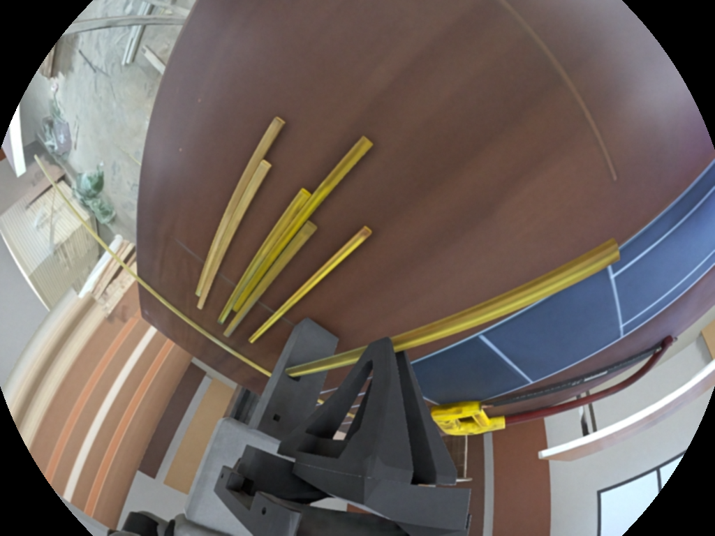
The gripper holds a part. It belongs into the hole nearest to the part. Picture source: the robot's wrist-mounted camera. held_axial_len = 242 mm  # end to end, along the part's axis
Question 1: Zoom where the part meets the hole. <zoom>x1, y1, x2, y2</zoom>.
<zoom>240, 310, 340, 410</zoom>
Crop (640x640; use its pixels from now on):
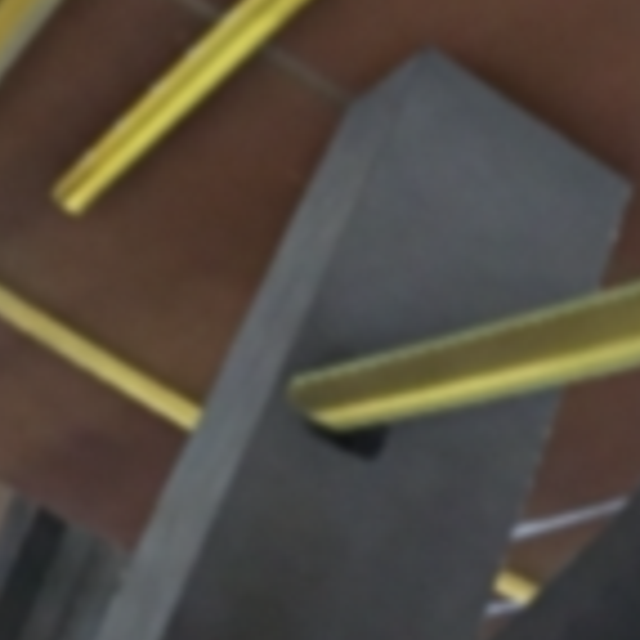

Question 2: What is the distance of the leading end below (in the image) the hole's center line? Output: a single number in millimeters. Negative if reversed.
-4.3

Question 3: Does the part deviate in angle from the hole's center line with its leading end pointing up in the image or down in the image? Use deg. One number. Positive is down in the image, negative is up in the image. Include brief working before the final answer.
Leading end at [318, 403]
50 mm back along its center line: [509, 359]
If it were straight, that would be at [499, 316]
The difference has a component of 43.3 px down in the image
At about 8.44 px/mm, that's 43.3 / 8.44 = 5.1 mm
Its tail end leans asin(5.1 / 50) = 6° that way, so its leading end points up in the image
So: -6

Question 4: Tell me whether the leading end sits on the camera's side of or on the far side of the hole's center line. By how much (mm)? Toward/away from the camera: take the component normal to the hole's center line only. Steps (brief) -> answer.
Leading end at [318, 403], hole at [346, 424]
Gap along the axis ≈ 1.6 mm
Pushed straight in, it lands at [313, 405]
Its miss has a component of 21.0 px towards the camera
Scale that way ≈ 6.03 px/mm
Offset = 21.0 / 6.03 = 3.5 mm
So: camera's side, 3.5 mm

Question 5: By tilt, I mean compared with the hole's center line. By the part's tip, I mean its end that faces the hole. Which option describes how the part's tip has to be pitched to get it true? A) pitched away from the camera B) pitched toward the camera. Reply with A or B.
B

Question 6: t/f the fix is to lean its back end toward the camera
false

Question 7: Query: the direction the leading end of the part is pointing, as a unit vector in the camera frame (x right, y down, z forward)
[-0.65, 0.42, 0.63]

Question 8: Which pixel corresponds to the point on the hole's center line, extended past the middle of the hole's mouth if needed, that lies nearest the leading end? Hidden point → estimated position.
[350, 421]
